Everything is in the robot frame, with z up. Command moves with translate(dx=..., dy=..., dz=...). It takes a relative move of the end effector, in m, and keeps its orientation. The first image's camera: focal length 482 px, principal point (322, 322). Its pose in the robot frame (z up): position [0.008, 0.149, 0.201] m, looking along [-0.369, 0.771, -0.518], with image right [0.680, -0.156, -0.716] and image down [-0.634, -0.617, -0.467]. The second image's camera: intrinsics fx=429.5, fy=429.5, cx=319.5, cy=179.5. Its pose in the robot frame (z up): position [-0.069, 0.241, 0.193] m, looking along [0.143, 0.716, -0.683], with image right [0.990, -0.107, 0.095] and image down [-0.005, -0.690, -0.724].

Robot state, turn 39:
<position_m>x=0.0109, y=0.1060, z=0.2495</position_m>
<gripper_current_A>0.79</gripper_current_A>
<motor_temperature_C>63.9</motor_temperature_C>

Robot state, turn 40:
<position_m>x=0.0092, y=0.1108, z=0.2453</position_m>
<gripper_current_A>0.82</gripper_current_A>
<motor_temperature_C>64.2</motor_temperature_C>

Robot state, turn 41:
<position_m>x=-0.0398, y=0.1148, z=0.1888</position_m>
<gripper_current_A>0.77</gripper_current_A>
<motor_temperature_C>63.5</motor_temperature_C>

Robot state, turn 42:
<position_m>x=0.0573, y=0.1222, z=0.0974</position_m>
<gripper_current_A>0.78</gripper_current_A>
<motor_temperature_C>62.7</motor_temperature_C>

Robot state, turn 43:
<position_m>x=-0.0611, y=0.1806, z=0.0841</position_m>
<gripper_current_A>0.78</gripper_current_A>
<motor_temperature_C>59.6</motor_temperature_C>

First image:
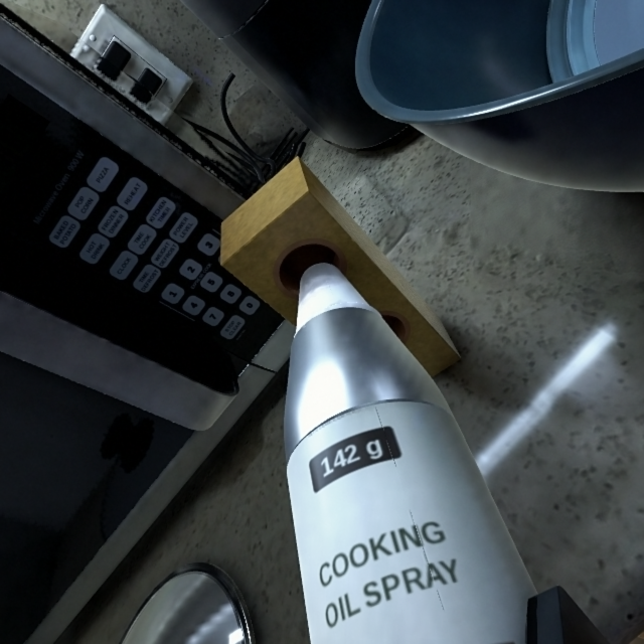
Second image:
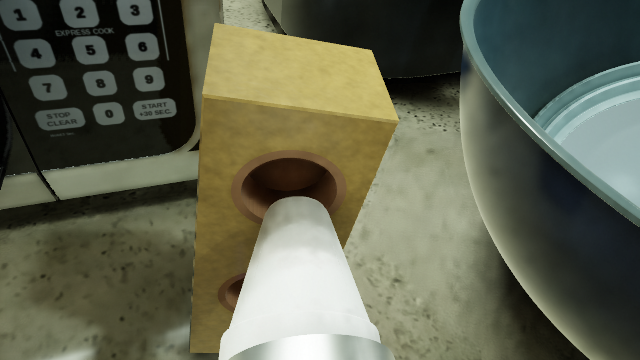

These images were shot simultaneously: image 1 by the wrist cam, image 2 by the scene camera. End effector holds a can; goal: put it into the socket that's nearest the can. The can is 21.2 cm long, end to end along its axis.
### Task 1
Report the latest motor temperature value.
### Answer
59.6 C
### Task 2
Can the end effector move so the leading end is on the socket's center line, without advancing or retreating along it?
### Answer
translate(dx=-0.0019, dy=0.0000, dz=0.0035)
